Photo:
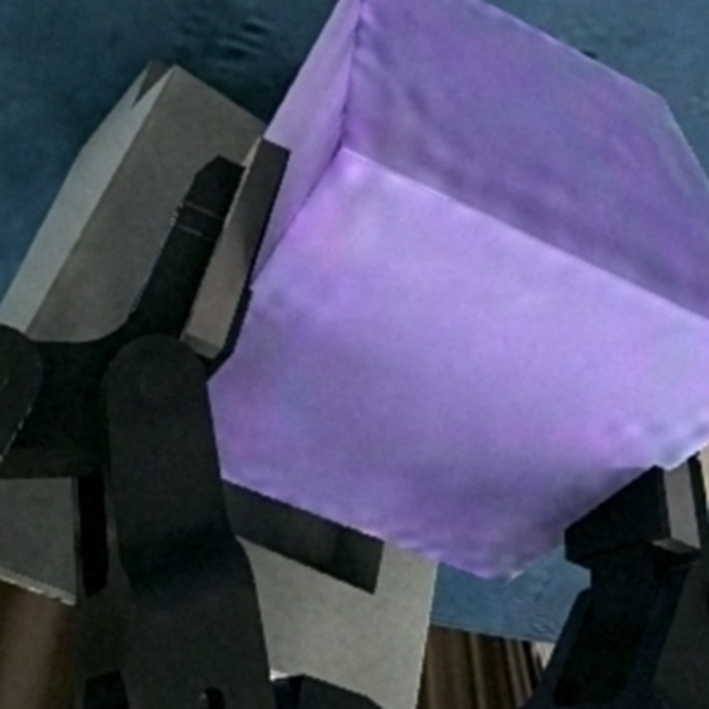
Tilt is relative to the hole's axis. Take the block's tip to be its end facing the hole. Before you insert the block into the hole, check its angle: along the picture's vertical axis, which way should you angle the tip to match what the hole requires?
Up
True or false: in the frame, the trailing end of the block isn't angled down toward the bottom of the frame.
True
